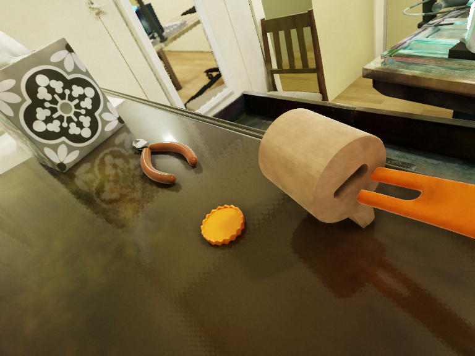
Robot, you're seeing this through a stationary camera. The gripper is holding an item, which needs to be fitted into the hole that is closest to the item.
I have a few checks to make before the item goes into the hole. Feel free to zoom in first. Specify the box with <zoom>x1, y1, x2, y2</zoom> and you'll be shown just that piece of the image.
<zoom>270, 130, 460, 320</zoom>
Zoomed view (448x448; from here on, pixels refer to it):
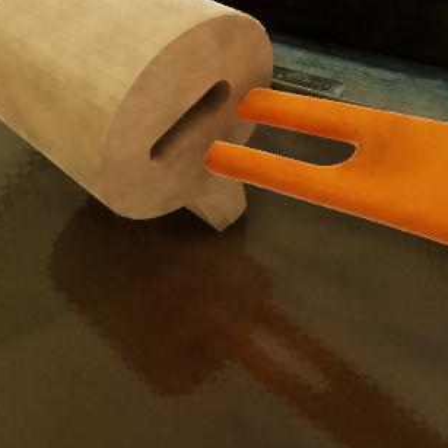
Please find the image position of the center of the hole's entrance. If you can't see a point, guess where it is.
[190, 123]
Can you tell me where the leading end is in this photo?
[228, 128]
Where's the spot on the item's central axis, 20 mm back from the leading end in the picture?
[328, 152]
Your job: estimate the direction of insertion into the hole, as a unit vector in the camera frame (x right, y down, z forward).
[-0.47, -0.45, 0.76]
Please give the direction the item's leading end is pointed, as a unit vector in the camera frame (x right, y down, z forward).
[-0.48, -0.19, 0.86]
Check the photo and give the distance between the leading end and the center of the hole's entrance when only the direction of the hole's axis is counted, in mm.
4 mm
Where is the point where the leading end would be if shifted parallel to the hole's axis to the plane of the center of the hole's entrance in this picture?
[214, 120]
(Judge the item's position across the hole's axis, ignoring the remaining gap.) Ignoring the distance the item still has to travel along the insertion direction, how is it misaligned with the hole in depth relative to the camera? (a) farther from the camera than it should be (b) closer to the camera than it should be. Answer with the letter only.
a
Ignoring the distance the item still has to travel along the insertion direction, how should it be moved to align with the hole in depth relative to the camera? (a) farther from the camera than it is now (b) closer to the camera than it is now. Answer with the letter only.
b
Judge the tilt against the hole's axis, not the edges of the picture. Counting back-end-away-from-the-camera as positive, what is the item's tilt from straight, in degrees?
-7 degrees
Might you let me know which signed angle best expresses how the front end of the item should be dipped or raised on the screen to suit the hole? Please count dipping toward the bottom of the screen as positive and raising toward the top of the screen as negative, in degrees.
-14°
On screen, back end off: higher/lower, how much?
Higher, 14°
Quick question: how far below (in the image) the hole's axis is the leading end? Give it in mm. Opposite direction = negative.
-3
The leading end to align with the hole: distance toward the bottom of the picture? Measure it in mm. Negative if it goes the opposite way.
3
